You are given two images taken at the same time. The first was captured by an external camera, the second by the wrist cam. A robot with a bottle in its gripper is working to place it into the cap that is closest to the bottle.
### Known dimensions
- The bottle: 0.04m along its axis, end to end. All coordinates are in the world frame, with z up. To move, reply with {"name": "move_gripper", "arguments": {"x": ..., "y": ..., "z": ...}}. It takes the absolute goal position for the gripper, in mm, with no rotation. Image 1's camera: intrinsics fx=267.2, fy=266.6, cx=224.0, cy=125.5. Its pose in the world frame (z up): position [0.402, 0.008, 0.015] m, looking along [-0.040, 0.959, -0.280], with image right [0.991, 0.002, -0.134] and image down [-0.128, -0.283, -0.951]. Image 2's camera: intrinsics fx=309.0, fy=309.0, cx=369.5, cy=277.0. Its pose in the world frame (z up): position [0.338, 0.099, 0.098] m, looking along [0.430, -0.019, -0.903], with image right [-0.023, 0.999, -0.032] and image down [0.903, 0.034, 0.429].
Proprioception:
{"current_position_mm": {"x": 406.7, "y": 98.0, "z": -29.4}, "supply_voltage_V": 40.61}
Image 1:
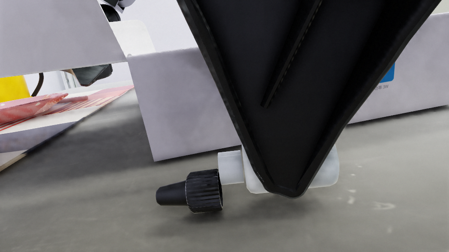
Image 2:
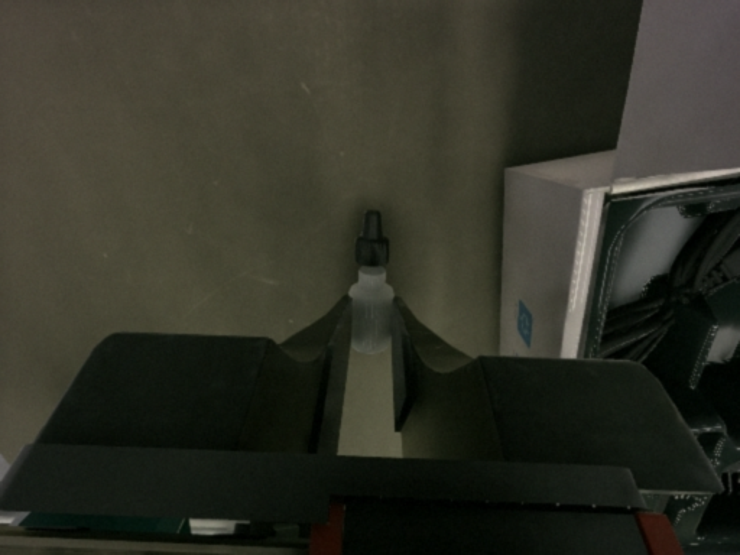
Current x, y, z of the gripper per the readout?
{"x": 406.7, "y": 98.0, "z": -29.4}
